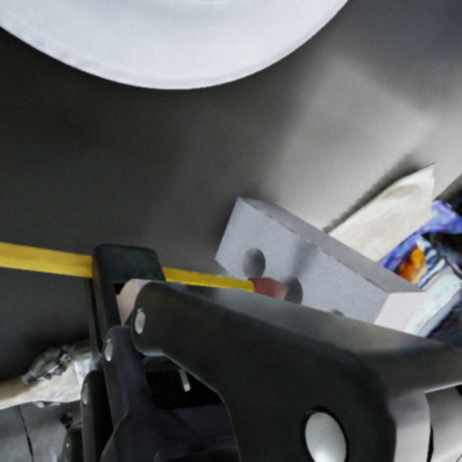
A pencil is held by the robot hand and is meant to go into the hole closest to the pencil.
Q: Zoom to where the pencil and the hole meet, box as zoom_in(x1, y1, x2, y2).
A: zoom_in(190, 240, 310, 360)
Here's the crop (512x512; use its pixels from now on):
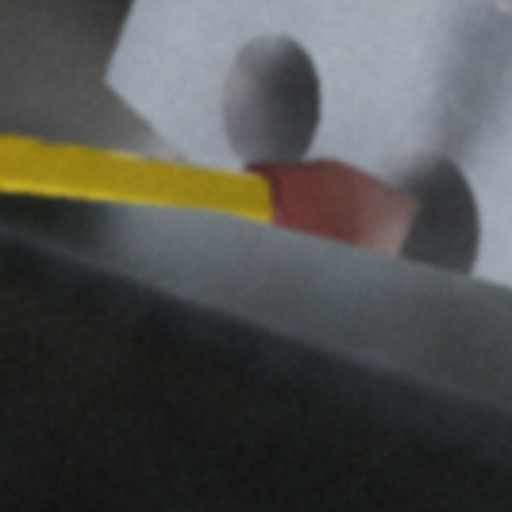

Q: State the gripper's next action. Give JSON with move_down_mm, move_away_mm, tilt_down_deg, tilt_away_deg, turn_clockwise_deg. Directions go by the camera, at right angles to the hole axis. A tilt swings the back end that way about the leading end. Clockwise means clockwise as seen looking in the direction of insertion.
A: {"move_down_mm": -0.3, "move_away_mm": 0.4, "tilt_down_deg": 7, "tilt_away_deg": -5, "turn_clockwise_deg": 0}

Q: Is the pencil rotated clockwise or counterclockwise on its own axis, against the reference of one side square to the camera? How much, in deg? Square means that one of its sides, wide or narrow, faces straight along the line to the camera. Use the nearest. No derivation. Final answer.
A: 28° clockwise

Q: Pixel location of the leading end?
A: (404, 229)

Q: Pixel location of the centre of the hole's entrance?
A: (416, 226)

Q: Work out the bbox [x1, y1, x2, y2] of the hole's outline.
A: [357, 145, 480, 308]

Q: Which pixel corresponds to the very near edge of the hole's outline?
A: (479, 224)

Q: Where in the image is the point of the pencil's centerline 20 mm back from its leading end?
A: (262, 209)

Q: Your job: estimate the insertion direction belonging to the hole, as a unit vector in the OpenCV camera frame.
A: [0.77, 0.10, 0.63]

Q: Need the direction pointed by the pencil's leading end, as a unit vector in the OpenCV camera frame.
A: [0.82, 0.20, 0.54]

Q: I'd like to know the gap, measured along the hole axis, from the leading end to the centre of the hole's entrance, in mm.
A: 2.4

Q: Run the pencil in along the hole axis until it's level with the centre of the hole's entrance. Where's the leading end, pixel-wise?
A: (418, 228)

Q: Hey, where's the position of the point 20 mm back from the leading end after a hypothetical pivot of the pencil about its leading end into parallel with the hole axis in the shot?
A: (272, 232)
